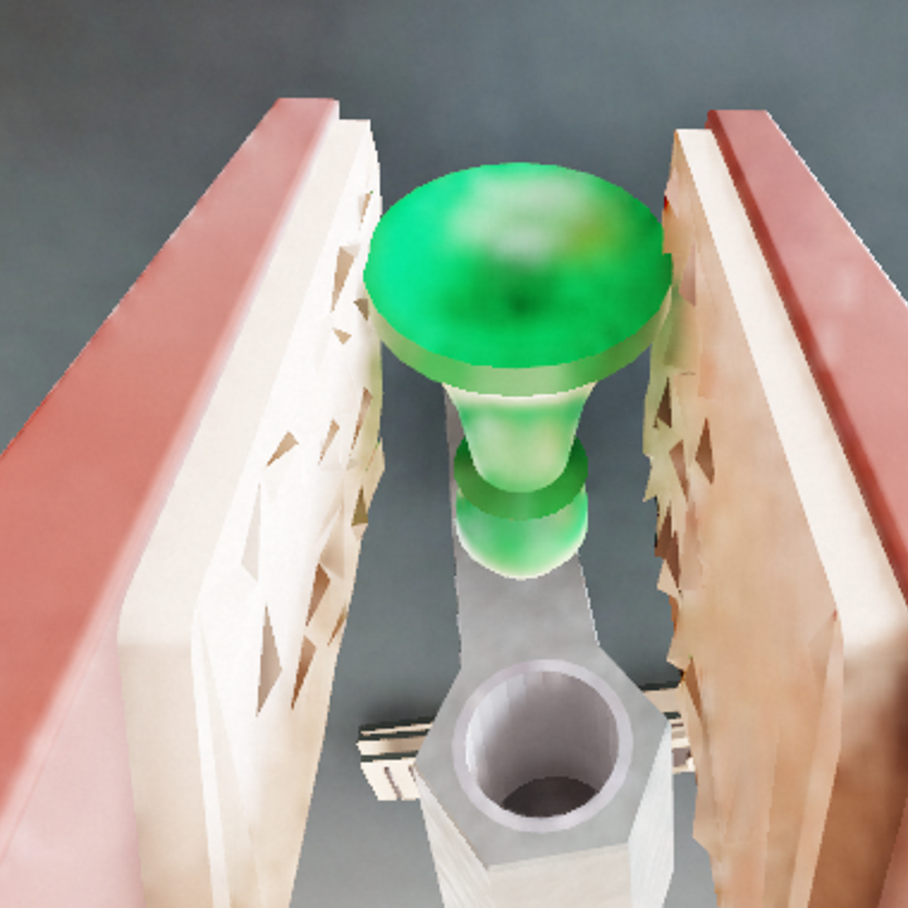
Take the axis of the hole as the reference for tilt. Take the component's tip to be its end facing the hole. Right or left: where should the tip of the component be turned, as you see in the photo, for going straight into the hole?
right

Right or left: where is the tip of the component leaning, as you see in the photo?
left

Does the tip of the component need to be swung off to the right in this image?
Yes.

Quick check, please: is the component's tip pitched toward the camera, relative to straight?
No

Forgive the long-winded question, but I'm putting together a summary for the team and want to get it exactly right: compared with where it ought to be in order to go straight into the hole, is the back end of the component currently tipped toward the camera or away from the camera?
Toward

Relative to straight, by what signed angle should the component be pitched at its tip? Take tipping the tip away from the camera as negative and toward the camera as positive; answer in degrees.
+4°
